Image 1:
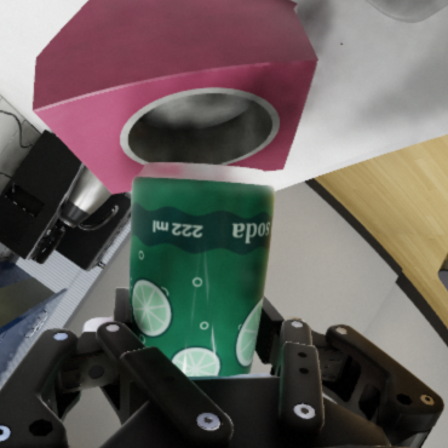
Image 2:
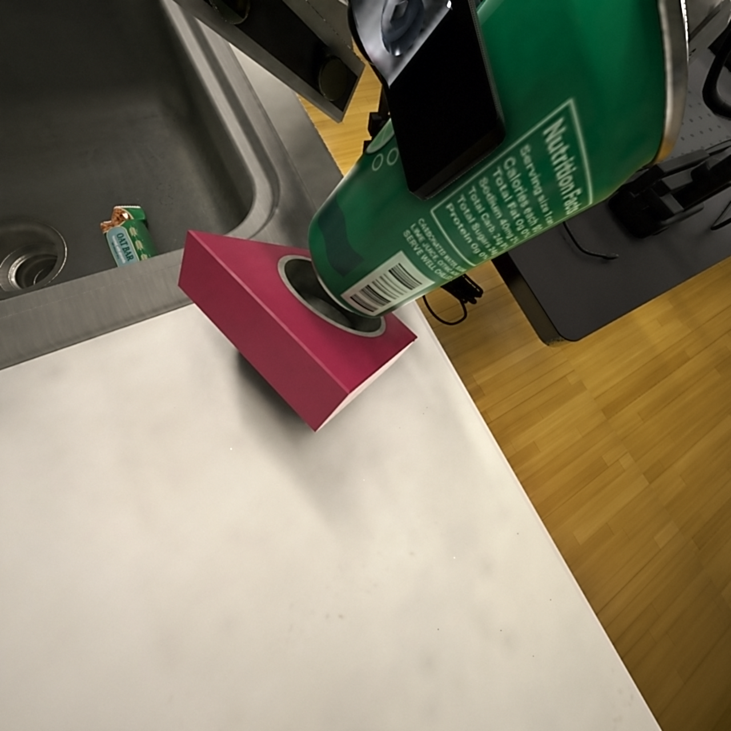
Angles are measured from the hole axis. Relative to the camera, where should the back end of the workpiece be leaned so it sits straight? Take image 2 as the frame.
Away from the camera

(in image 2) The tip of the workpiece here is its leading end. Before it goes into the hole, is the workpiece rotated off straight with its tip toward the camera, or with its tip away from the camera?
It's rotated with its tip away from the camera.

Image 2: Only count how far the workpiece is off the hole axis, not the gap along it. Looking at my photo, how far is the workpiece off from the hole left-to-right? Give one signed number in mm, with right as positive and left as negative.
-1 mm

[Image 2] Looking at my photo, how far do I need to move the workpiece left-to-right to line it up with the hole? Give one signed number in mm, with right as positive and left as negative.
+1 mm

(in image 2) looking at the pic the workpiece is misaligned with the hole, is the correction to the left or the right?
to the right

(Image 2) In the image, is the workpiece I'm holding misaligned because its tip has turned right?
No
